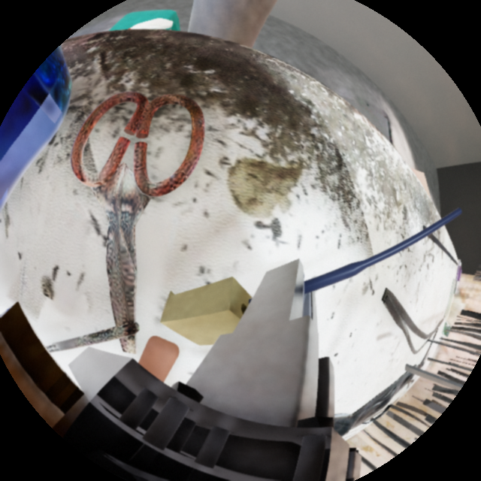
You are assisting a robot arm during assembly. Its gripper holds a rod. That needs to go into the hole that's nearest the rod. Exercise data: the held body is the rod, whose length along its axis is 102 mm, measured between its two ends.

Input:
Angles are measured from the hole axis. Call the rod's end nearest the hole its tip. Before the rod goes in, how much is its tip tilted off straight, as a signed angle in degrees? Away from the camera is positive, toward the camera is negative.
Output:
+7°
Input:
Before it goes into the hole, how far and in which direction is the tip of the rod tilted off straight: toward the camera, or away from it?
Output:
7° away from the camera
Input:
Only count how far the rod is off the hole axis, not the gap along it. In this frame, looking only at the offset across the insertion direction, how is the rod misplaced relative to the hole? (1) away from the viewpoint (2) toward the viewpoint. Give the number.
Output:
2
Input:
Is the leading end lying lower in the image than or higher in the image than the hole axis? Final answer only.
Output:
higher
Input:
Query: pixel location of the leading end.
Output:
[251, 303]
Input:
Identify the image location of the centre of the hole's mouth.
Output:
[244, 309]
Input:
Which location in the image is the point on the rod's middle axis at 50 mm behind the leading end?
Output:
[362, 264]
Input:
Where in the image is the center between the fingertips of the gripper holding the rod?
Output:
[291, 283]
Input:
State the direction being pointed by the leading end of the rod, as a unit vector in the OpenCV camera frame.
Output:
[-0.80, 0.39, 0.45]
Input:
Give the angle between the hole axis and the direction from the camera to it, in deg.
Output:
63°
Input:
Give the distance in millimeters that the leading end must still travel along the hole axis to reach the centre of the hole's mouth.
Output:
5.4 mm
